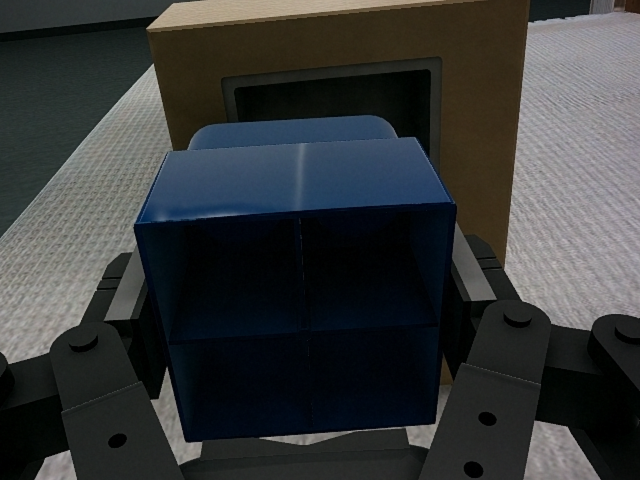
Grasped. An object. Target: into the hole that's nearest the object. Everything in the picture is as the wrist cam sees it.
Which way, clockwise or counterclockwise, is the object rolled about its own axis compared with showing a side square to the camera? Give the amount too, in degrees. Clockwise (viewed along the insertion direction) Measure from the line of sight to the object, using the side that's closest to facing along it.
Counterclockwise, 1 degree
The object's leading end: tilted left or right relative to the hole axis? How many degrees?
0 degrees
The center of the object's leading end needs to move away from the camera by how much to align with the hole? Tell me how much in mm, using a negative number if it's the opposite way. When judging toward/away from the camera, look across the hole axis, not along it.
-0.1
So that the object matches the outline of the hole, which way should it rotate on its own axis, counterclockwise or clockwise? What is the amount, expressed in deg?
Counterclockwise, 2 degrees
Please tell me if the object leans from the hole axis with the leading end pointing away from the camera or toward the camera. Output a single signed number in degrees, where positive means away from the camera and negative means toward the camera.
-1
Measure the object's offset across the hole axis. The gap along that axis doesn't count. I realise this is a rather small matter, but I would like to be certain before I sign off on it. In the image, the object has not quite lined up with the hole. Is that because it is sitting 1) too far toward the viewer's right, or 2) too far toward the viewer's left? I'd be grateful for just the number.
2
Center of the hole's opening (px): (338, 169)
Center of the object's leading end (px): (297, 212)
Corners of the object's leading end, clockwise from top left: (184, 124), (397, 112), (392, 285), (213, 297)
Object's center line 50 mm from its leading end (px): (302, 313)
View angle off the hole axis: 24 degrees
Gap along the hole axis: 28.2 mm
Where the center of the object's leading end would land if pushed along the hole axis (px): (296, 175)
